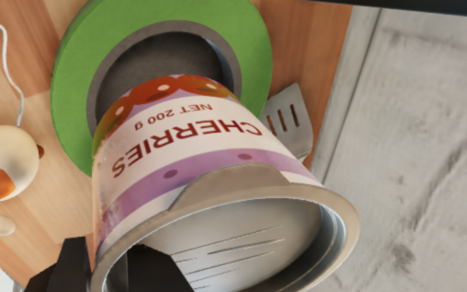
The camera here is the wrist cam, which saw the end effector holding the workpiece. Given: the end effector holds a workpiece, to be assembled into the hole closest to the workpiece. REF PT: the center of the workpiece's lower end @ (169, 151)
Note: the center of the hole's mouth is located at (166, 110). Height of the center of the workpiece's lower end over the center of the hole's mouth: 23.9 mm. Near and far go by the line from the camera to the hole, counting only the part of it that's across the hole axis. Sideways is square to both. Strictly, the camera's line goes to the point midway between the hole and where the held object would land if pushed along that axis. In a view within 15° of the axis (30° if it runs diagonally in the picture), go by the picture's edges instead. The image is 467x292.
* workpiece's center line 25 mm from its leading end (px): (187, 195)
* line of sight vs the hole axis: 32°
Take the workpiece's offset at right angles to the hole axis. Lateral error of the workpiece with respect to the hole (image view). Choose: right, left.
Left
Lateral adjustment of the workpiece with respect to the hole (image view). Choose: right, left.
Right
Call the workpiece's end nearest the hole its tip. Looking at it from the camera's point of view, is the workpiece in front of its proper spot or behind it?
behind
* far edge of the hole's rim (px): (192, 156)
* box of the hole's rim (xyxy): [95, 31, 233, 167]
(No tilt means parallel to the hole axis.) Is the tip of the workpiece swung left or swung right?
It's swung right.
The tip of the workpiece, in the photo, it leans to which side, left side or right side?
right
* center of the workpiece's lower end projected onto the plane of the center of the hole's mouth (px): (154, 123)
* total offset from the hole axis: 8.2 mm
